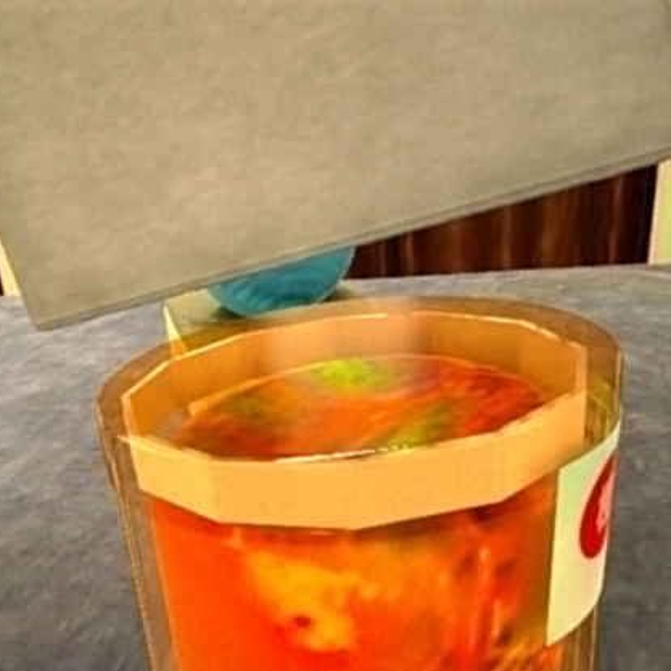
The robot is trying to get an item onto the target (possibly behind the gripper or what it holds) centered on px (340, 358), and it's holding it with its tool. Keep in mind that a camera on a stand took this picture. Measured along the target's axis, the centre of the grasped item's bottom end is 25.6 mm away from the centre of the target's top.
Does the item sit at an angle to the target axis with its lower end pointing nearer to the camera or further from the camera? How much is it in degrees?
1 deg nearer
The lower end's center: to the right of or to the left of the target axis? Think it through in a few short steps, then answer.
Lower end at [345, 210], target at [340, 358]
Gap along the axis ≈ 25.6 mm
Pushed straight on, it lands at [356, 381]
Its miss has a component of 14.5 px to the right
Scale that way ≈ 6.31 px/mm
Offset = 14.5 / 6.31 = 2.3 mm
Answer: right
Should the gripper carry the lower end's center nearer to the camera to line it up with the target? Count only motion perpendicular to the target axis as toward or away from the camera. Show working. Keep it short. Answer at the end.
Lower end at [345, 210], target at [340, 358]
Gap along the axis ≈ 25.6 mm
Pushed straight on, it lands at [356, 381]
Its miss has a component of 24.7 px nearer to the camera
Scale that way ≈ 1.87 px/mm
Offset = 24.7 / 1.87 = 13.2 mm
Answer: no
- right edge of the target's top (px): [615, 330]
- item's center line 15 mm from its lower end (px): [320, 100]
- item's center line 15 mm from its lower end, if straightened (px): [338, 95]
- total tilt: 9 deg
